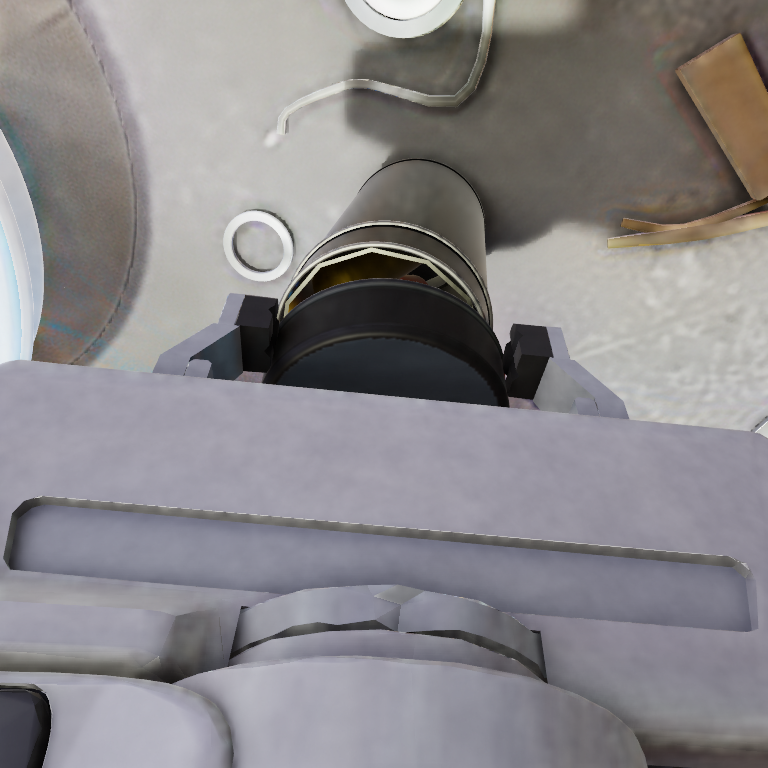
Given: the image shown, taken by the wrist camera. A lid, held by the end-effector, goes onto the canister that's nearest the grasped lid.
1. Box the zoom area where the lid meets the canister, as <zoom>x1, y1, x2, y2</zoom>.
<zoom>130, 80, 590, 540</zoom>
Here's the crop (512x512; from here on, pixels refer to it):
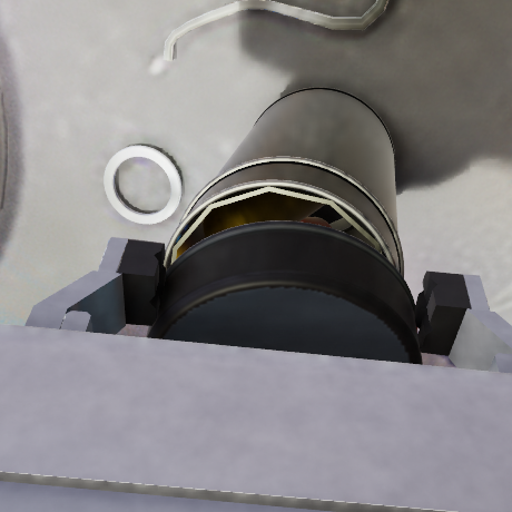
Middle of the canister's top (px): [277, 301]
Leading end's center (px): [283, 331]
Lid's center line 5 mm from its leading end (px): [282, 342]
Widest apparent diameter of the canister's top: 245 px
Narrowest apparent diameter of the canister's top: 218 px
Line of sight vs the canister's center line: 27°
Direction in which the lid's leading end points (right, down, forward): [0.02, -0.69, 0.73]
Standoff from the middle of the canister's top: 12.8 mm
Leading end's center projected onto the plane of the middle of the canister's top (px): [288, 313]

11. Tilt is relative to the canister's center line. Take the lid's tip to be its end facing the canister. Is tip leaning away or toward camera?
toward

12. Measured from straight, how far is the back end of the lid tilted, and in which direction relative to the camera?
13°, away from the camera

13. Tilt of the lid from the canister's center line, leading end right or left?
Left

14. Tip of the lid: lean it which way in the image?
Right

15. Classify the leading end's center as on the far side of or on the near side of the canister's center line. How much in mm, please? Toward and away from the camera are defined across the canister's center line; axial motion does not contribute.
3.2 mm to the far side

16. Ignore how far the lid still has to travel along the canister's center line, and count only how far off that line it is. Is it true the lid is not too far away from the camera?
No

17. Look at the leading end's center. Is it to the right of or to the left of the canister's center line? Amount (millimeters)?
4.5 mm right

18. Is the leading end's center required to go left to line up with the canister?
Yes
